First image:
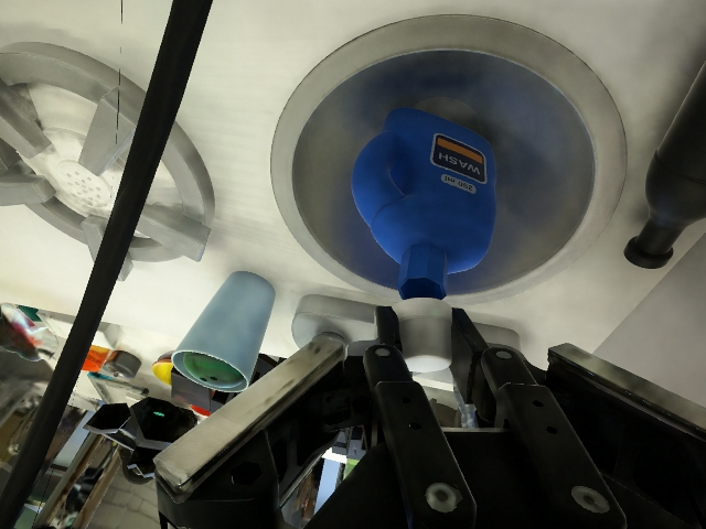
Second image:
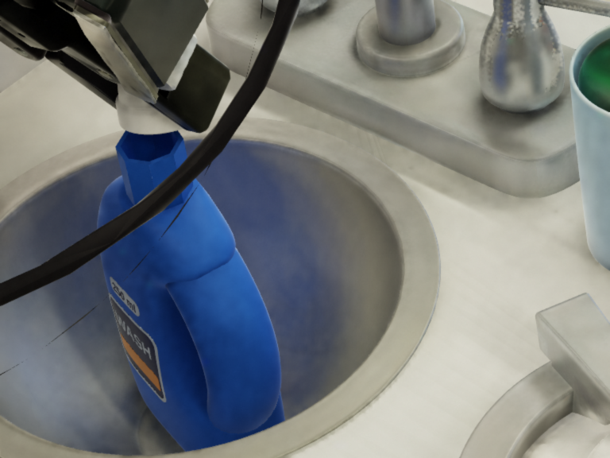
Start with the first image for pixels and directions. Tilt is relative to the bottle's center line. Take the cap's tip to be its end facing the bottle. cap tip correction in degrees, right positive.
9
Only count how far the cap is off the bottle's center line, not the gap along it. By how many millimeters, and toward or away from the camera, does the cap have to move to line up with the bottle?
8 mm toward the camera.
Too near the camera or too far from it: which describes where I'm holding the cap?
Too far from it.
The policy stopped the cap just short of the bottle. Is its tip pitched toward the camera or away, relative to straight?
Its tip is pitched toward the camera.
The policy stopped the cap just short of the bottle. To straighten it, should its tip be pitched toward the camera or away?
Its tip should be pitched away from the camera.
